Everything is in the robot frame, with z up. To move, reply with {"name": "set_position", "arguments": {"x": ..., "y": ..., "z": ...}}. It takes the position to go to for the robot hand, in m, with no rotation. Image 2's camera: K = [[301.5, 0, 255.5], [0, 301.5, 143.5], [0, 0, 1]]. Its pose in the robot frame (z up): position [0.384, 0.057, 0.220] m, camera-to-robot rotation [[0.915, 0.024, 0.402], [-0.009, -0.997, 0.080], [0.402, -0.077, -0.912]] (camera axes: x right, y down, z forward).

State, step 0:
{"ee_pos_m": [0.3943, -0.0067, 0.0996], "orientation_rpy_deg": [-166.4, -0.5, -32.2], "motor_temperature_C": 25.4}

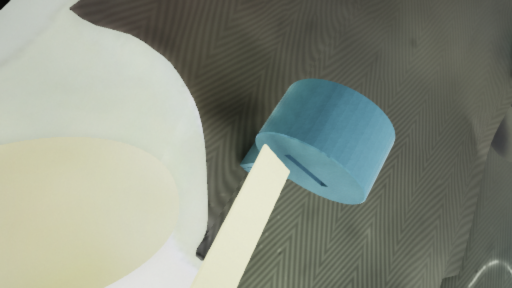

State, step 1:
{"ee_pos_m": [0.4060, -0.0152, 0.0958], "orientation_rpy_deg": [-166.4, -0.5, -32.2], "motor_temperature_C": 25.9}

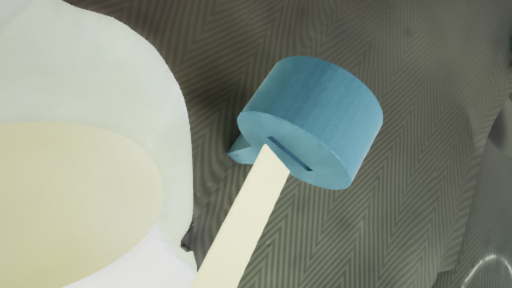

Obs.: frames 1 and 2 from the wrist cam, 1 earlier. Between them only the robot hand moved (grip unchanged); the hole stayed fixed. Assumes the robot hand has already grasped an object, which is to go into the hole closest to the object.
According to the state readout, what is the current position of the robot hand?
[0.4060, -0.0152, 0.0958]

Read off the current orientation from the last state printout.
[-166.4, -0.5, -32.2]

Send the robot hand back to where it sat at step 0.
{"name": "set_position", "arguments": {"x": 0.3943, "y": -0.0067, "z": 0.0996}}
